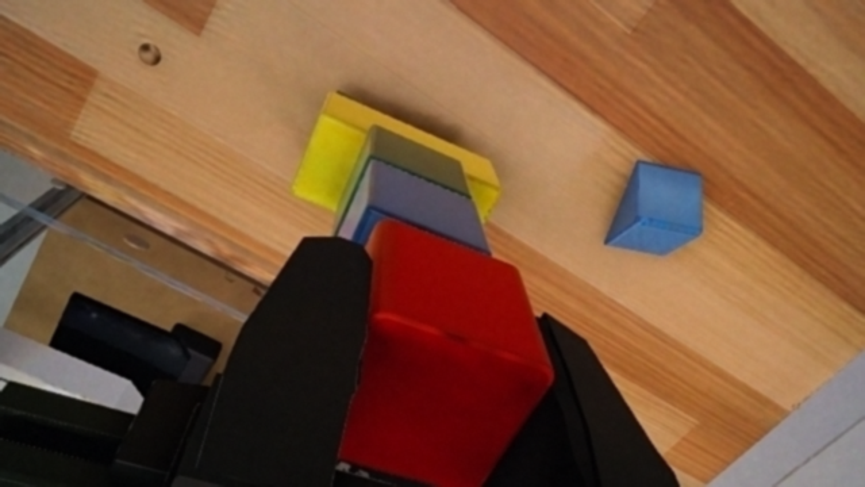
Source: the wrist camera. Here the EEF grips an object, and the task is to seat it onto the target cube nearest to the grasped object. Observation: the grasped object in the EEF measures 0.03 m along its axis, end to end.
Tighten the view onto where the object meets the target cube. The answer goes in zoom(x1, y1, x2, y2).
zoom(160, 37, 610, 487)
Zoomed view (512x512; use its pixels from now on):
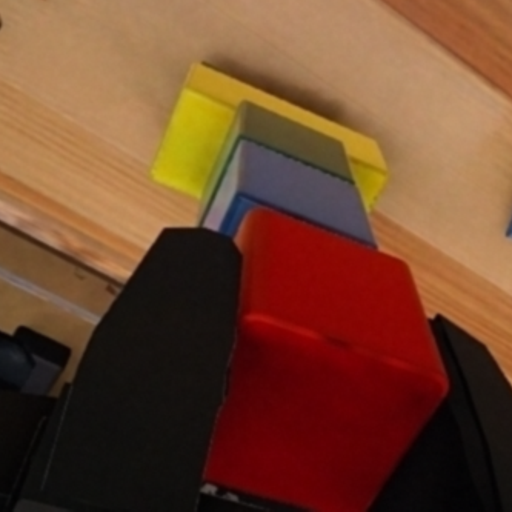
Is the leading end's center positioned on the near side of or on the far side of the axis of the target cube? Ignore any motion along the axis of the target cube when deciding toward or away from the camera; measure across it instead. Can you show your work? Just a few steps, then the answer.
Leading end at [299, 302], target cube at [278, 283]
Gap along the axis ≈ 12.7 mm
Pushed straight on, it lands at [296, 265]
Its miss has a component of 17.3 px to the near side
Scale that way ≈ 4.63 px/mm
Offset = 17.3 / 4.63 = 3.7 mm
=> near side
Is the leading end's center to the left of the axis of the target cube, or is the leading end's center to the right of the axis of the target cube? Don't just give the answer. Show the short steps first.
Leading end at [299, 302], target cube at [278, 283]
Gap along the axis ≈ 12.7 mm
Pushed straight on, it lands at [296, 265]
Its miss has a component of 18.9 px right
Scale that way ≈ 5.34 px/mm
Offset = 18.9 / 5.34 = 3.5 mm
=> right
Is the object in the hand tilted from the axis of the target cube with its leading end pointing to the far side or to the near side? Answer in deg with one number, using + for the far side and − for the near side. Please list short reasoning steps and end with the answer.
Leading end at [299, 302]
20 mm back along its center line: [304, 379]
If it were straight, that would be at [305, 376]
The difference has a component of 2.2 px to the far side
At about 5.56 px/mm, that's 2.2 / 5.56 = 0.4 mm
Its back end leans asin(0.4 / 20) = 1° that way, so its leading end points to the near side
=> -1
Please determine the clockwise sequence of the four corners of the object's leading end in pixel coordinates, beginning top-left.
[250, 199], [416, 263], [341, 388], [188, 339]
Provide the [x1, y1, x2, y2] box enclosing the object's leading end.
[188, 199, 416, 388]
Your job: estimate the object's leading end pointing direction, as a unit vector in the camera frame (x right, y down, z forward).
[-0.05, -0.47, 0.88]
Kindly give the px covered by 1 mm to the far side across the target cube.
4.6
